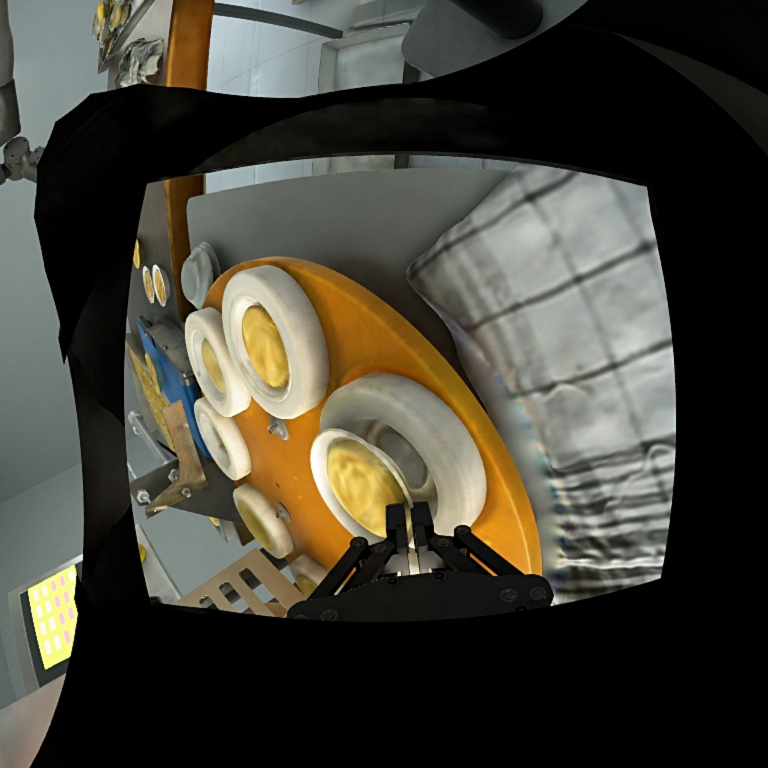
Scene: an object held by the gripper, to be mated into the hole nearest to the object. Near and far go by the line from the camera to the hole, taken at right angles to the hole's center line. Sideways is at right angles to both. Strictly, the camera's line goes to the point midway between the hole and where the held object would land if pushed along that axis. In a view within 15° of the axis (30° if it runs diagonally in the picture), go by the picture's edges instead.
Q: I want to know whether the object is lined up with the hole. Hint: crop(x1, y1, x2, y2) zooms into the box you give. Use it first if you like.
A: crop(300, 350, 500, 550)
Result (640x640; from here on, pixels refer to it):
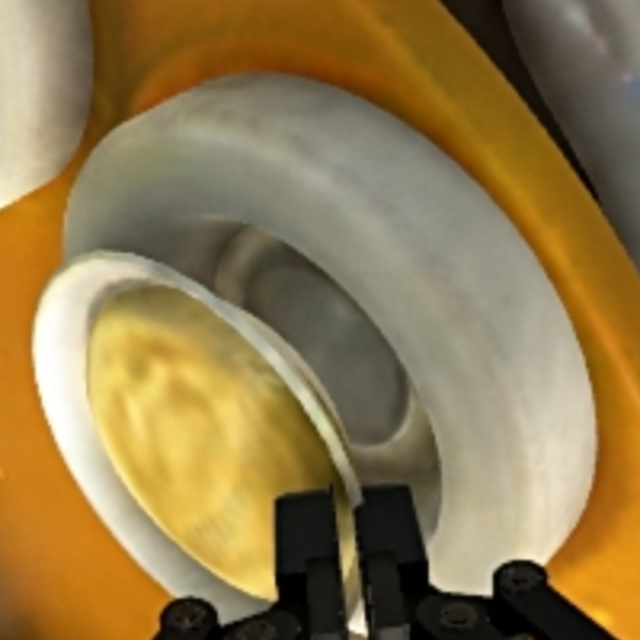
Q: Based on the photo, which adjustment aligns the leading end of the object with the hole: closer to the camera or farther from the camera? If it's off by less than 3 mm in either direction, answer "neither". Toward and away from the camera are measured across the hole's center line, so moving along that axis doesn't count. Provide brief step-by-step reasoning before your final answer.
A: Leading end at (244, 419), hole at (267, 406)
Gap along the axis ≈ 2.4 mm
Pushed straight in, it lands at (253, 412)
Its miss has a component of 14.9 px farther from the camera
Scale that way ≈ 3.21 px/mm
Offset = 14.9 / 3.21 = 4.6 mm
=> Closer
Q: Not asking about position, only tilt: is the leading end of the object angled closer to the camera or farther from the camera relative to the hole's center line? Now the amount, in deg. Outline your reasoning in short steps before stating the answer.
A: If it were straight, the object would be seen about 58° from end-on
It's seen about 56° from end-on
Its back end leans 58 - 56 = 2° closer to the camera, so its leading end points farther from the camera
=> 2° farther
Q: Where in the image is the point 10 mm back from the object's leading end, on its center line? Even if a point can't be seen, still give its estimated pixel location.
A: (203, 449)
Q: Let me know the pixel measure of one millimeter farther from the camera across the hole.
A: 3.3
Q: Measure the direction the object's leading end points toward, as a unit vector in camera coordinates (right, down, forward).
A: [0.65, -0.34, 0.68]
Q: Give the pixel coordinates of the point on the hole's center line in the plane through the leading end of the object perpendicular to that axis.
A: (258, 413)
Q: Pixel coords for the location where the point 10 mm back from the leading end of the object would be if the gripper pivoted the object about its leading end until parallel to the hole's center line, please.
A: (202, 450)
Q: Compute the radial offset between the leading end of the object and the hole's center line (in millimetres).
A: 4.7
